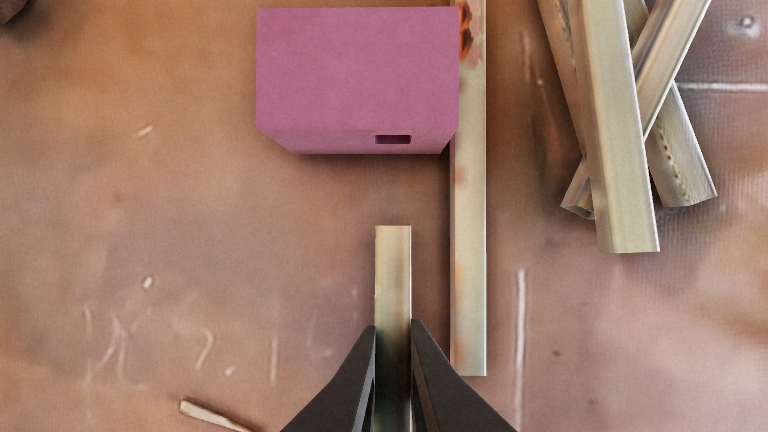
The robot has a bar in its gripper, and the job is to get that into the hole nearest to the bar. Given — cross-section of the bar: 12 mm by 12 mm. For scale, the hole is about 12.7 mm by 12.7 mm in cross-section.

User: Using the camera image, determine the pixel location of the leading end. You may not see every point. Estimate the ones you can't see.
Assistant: (393, 227)
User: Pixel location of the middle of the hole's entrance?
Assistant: (392, 139)
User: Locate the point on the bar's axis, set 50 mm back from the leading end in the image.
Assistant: (393, 379)
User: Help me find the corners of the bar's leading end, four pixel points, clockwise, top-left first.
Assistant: (375, 225), (411, 225), (410, 229), (377, 229)
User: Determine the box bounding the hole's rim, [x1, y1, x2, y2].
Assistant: [373, 135, 412, 144]
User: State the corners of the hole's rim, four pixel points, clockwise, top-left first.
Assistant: (373, 135), (412, 135), (410, 144), (375, 144)
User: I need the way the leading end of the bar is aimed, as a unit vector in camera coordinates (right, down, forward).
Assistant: [0.01, -0.99, 0.15]
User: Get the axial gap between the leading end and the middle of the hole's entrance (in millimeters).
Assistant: 30 mm
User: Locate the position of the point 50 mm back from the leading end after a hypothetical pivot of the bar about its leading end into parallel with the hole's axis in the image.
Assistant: (393, 372)
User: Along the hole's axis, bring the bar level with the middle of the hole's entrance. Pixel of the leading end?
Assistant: (394, 141)
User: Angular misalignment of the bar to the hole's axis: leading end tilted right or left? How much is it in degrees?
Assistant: 0 degrees
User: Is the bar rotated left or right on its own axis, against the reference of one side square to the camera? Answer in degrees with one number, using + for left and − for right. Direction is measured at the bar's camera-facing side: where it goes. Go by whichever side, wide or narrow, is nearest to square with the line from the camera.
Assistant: 1
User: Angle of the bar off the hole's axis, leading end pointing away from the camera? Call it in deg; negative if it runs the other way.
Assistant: 8
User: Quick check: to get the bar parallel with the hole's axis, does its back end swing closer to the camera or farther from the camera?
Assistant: Farther
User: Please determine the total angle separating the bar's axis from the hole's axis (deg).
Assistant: 8 degrees
